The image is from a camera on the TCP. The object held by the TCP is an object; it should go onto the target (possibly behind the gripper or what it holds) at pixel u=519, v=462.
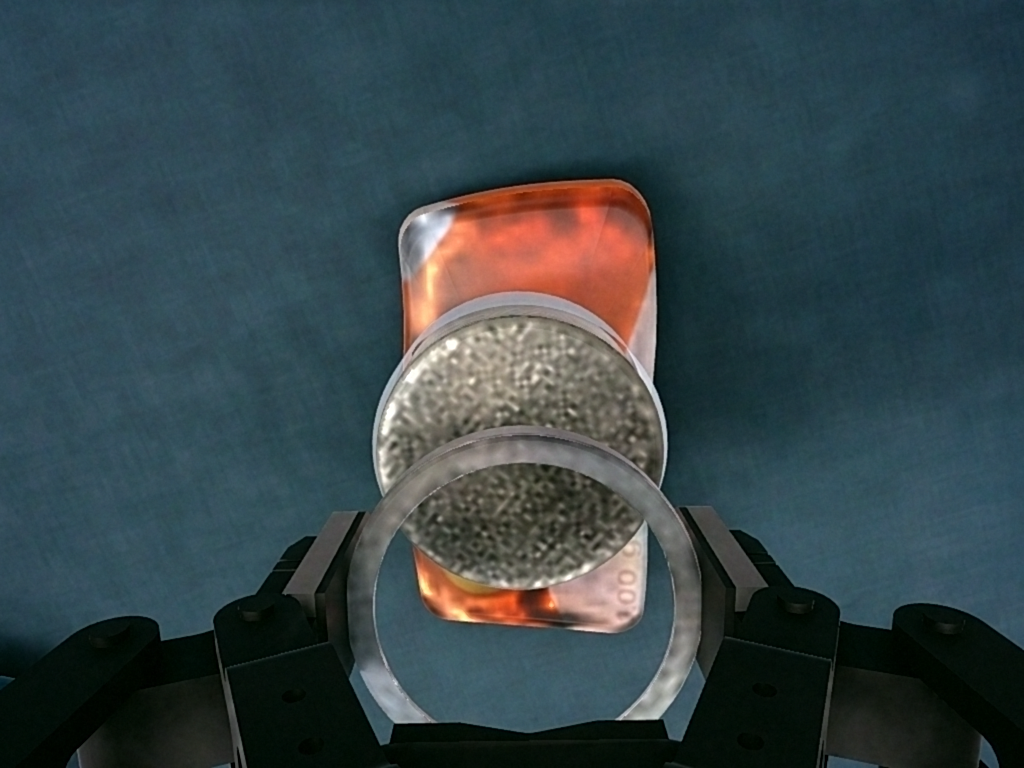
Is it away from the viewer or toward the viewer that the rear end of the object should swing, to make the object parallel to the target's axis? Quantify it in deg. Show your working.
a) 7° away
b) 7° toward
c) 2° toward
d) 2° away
Leading end at (523, 593)
10 mm back along its center line: (524, 616)
If it were straight, that would be at (524, 622)
The difference has a component of 6.6 px toward the viewer
At about 5.26 px/mm, that's 6.6 / 5.26 = 1.3 mm
Its rear end leans asin(1.3 / 10) = 7° that way, so its leading end points away from the viewer
=> a
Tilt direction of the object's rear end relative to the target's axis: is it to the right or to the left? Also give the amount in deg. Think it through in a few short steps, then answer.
Leading end at (523, 593)
10 mm back along its center line: (524, 616)
If it were straight, that would be at (524, 622)
The difference has a component of 0.1 px to the right
At about 5.87 px/mm, that's 0.1 / 5.87 = 0.0 mm
Its rear end leans asin(0.0 / 10) = 0° that way
=> 0°
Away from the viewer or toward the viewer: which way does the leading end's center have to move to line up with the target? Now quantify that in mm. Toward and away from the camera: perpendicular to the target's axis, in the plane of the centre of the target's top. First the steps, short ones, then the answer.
Leading end at (523, 593), target at (519, 462)
Gap along the axis ≈ 12.4 mm
Pushed straight on, it lands at (523, 561)
Its miss has a component of 99.3 px away from the viewer
Scale that way ≈ 4.75 px/mm
Offset = 99.3 / 4.75 = 20.9 mm
=> Toward, 20.9 mm
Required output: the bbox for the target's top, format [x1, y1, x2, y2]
[376, 319, 663, 592]
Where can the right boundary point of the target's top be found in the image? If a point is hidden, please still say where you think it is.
(664, 459)
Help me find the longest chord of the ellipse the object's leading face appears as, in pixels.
340 px
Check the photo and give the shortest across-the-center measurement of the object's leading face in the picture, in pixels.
325 px
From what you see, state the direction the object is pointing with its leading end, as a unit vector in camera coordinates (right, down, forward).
[0.00, -0.12, 0.99]
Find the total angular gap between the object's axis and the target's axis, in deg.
7°
